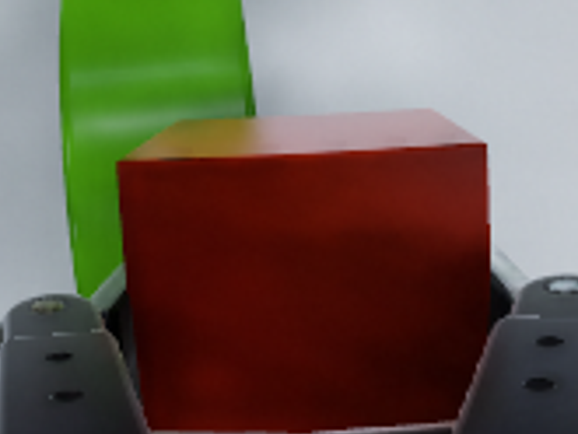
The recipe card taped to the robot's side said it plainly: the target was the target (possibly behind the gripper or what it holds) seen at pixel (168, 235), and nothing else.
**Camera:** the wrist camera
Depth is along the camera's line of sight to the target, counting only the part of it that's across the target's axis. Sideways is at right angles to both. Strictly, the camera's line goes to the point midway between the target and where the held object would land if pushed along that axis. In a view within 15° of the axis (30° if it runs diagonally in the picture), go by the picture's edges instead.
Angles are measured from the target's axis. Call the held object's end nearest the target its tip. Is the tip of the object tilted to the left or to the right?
The tip is tilted to the right.

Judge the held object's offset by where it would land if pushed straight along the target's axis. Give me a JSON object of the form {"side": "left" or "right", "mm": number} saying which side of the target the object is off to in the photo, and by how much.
{"side": "right", "mm": 26.0}

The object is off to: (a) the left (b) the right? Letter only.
b

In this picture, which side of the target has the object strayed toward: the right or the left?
It has strayed toward the right.

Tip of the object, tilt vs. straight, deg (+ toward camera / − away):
-4°

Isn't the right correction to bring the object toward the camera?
Yes
